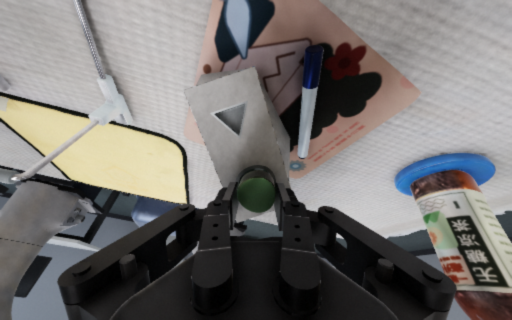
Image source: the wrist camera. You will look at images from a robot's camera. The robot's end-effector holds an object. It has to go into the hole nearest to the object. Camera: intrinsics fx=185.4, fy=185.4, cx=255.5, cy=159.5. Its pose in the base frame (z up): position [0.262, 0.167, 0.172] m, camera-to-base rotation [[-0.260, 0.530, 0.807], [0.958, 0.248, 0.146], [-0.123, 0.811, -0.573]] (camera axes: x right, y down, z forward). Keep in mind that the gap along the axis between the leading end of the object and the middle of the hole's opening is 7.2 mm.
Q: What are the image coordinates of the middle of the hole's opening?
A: (256, 184)
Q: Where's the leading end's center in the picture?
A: (257, 186)
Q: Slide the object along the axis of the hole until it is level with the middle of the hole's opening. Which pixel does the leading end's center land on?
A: (256, 182)
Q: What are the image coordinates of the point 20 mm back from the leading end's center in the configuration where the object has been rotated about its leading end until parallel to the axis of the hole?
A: (259, 196)
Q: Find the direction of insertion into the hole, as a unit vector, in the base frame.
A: [0.67, 0.00, -0.74]
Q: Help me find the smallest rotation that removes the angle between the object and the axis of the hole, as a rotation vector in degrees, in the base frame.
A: [-4, -2, -3]
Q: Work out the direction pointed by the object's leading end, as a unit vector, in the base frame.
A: [0.64, 0.09, -0.77]
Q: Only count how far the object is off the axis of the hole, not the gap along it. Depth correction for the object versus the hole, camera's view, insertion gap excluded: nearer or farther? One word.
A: farther
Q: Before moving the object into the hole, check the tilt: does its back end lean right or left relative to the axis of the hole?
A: Left
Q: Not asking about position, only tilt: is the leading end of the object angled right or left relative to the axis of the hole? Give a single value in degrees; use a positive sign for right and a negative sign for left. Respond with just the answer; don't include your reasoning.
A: +6
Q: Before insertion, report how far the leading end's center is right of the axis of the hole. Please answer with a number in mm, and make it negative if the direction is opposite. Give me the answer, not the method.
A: +0.8
